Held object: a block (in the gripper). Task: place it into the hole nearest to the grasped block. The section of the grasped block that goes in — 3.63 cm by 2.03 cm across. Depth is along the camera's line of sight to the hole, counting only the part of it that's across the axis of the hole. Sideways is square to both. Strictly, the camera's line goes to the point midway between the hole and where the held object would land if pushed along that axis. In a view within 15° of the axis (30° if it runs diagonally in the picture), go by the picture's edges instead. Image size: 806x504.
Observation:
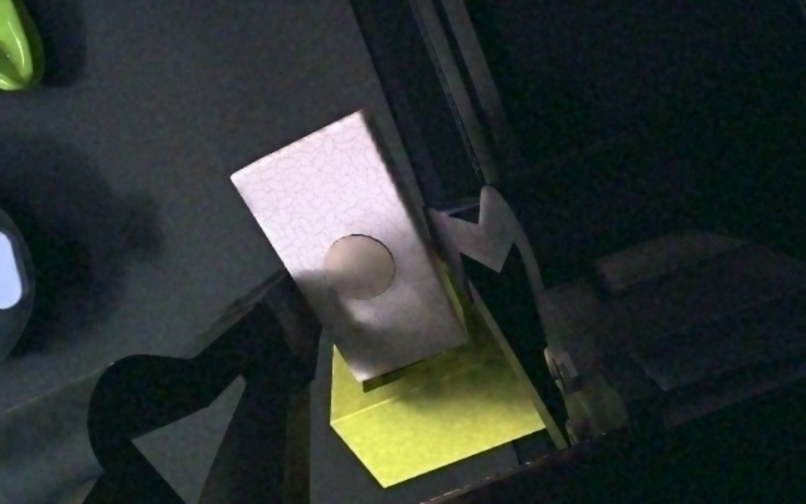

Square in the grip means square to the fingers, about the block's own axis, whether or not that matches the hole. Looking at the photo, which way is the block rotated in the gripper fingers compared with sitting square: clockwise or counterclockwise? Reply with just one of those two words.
clockwise

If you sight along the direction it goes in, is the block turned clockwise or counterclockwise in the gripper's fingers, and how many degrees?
Clockwise, 6 degrees

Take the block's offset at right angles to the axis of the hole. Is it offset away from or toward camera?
Toward

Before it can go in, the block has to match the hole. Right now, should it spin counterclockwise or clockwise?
counterclockwise

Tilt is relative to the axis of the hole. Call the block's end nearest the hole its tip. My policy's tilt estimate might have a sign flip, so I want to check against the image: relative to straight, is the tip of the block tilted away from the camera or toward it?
The tip is tilted toward the camera.

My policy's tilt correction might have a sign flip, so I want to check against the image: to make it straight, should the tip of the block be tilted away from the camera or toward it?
The tip should be tilted away from the camera.

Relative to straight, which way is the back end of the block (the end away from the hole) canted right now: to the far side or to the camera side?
Far side
